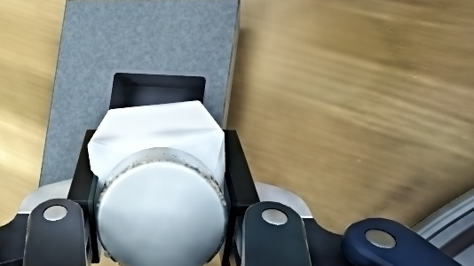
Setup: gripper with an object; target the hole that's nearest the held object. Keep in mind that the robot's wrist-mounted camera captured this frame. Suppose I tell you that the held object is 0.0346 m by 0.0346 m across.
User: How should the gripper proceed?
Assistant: Tilt the object's rear end 11 degrees to the left and 24 degrees toward the top of the picture, pivoting on its leading end. Twist it 11 degrees clockwise, as seen from its rear end. Move the object 5 mm to the left and 15 mm toward the top of the picture. Then slide it straight in.
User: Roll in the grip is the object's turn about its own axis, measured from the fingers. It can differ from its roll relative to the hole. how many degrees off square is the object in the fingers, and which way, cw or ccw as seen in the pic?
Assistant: 6° ccw
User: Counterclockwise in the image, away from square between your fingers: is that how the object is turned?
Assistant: Yes
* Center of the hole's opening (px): x=152, y=121
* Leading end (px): x=157, y=149
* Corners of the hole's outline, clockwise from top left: x=114, y=72, x=206, y=76, x=193, y=173, x=101, y=162
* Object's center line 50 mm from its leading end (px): x=159, y=200
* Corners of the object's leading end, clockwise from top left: x=107, y=109, x=200, y=99, x=204, y=187, x=118, y=194
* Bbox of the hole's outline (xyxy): [101, 72, 206, 173]
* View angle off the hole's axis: 18 degrees
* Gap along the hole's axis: 14 mm
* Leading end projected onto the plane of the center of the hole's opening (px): x=164, y=154
